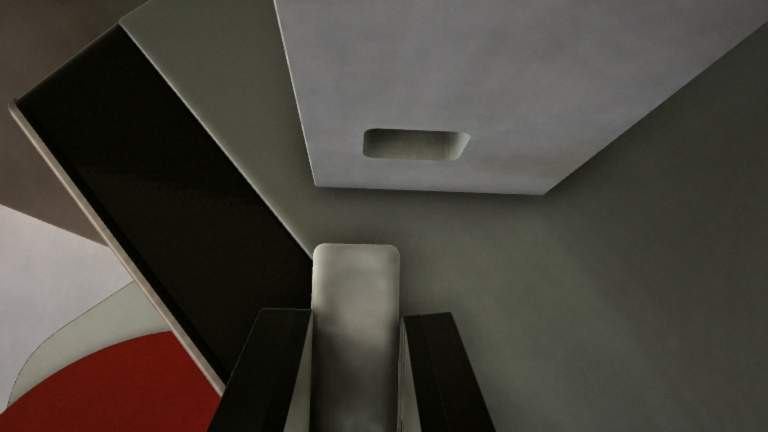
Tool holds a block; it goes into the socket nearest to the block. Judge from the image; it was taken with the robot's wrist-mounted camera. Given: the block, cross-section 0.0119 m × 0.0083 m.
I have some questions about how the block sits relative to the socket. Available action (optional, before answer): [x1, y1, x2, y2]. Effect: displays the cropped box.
[160, 22, 570, 432]
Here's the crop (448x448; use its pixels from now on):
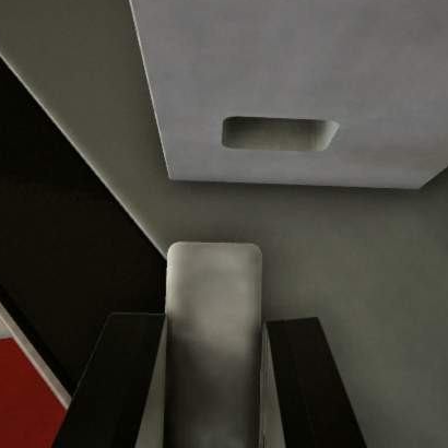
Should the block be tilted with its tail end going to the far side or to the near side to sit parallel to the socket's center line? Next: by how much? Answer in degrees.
5 degrees to the near side
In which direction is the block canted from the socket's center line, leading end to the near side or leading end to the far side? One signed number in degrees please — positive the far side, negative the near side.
-5
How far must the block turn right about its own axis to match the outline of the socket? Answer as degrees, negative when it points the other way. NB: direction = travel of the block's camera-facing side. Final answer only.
1
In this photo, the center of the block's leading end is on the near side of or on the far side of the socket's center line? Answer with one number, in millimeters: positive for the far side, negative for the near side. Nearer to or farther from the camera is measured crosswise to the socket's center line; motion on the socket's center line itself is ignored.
-0.4
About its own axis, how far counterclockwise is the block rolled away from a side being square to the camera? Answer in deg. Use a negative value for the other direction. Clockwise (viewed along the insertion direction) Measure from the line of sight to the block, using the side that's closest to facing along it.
0
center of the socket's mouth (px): (277, 135)
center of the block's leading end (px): (215, 244)
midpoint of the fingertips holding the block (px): (211, 390)
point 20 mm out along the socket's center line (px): (276, 278)
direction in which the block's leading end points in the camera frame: [0.02, -0.99, 0.16]
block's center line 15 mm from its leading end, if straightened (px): (211, 362)
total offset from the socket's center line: 8.2 mm
